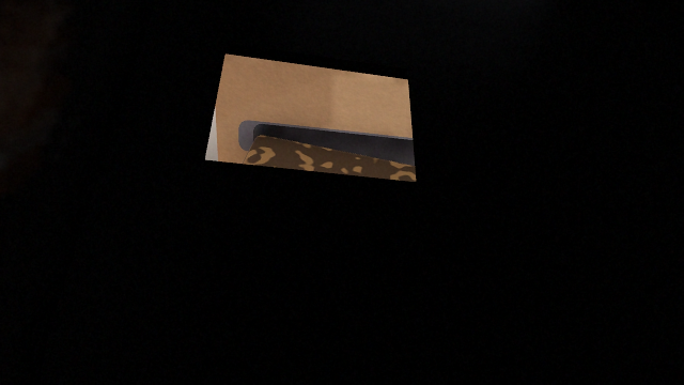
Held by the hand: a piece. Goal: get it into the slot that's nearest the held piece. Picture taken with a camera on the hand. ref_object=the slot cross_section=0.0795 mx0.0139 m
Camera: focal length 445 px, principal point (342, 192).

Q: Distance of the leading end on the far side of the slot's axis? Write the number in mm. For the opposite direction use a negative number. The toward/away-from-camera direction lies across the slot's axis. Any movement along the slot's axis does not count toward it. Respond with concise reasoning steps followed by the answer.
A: Leading end at (346, 160), slot at (345, 146)
Gap along the axis ≈ 7.3 mm
Pushed straight in, it lands at (345, 150)
Its miss has a component of 3.7 px away from the camera
Scale that way ≈ 1.9 px/mm
Offset = 3.7 / 1.9 = 1.9 mm
=> 1.9
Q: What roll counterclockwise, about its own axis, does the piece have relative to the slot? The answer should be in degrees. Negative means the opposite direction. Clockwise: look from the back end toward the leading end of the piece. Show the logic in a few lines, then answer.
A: Across its leading end, its midline runs from (258, 142) to (434, 178)
Matched to the slot, that would run from (258, 142) to (434, 178)
So it's rolled about 0°
=> 0
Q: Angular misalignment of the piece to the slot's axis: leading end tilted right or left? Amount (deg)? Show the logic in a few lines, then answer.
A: Leading end at (346, 160)
10 mm back along its center line: (342, 174)
If it were straight, that would be at (346, 174)
The difference has a component of 4.0 px left
At about 2.46 px/mm, that's 4.0 / 2.46 = 1.6 mm
Its back end leans asin(1.6 / 10) = 9° that way, so its leading end points right
=> right, 9 degrees
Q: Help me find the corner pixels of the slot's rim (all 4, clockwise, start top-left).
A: (253, 122), (439, 142), (430, 168), (252, 150)
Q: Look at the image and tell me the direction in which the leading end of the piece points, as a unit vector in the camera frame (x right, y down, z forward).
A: [0.15, -0.65, 0.75]
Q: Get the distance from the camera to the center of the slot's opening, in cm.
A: 19.4 cm
